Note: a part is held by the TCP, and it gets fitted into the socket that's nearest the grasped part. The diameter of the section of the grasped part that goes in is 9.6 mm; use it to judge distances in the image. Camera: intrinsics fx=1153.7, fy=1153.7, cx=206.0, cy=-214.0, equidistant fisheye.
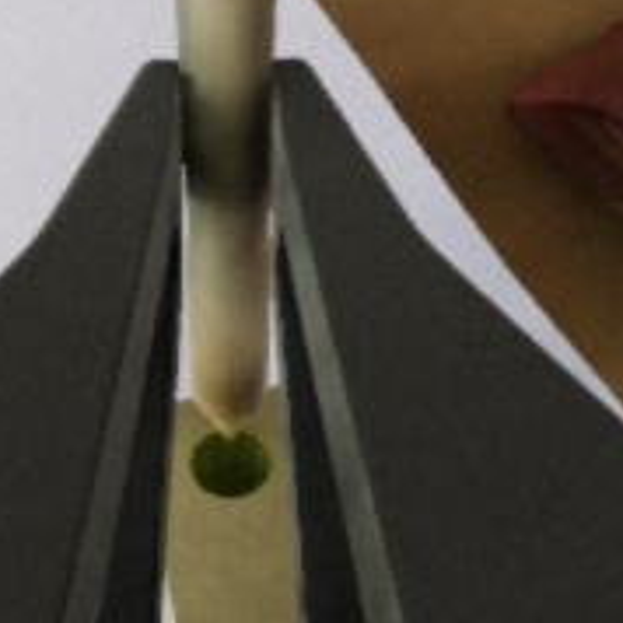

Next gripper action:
Move the part 3.9 mm nearer to the camera. Then guide it straight in.
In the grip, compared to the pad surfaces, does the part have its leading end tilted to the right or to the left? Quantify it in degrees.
0°
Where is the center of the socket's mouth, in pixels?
(230, 463)
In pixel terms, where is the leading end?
(229, 436)
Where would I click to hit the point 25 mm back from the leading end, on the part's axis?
(229, 341)
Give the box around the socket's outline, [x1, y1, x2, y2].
[189, 429, 271, 497]
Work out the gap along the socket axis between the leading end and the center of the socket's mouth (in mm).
0.7 mm
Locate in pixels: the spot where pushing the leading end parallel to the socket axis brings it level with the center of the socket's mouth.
(229, 439)
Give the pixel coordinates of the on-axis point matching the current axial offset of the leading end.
(230, 460)
